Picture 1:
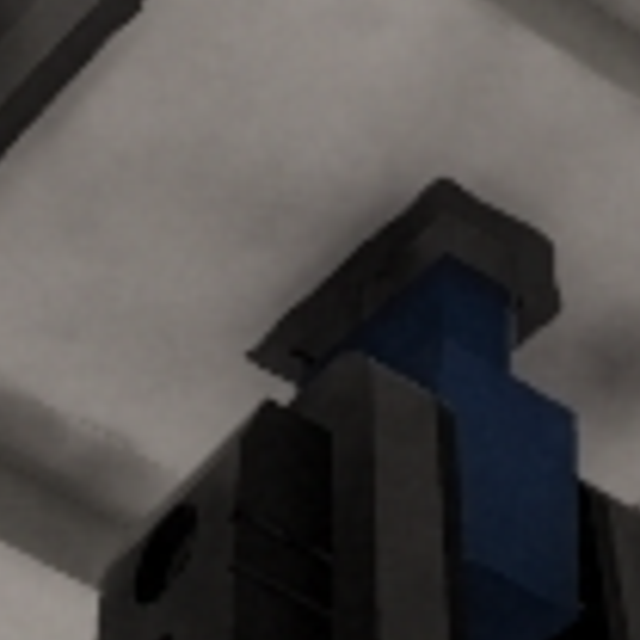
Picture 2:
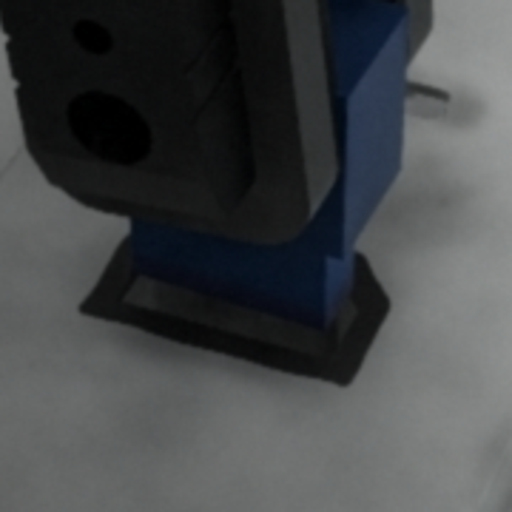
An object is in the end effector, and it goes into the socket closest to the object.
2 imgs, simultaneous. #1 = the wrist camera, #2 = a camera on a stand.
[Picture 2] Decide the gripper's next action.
It's lined up and straight, so slide it straight in.
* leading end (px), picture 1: x=413, y=338
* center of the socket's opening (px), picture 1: x=417, y=317
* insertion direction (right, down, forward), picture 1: [0.02, -0.59, 0.81]
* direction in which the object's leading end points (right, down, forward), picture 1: [0.02, -0.62, 0.79]
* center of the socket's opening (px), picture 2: x=250, y=290
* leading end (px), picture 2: x=248, y=271
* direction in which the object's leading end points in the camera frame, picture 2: [-0.11, 0.75, 0.66]
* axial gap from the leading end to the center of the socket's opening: 2.3 mm
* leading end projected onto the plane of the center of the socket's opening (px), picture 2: x=249, y=292
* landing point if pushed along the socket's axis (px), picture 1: x=414, y=315
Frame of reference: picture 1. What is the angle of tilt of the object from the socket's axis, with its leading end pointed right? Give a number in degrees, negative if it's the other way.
0.2
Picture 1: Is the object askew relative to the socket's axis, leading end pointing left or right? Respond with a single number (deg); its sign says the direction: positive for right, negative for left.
0.2
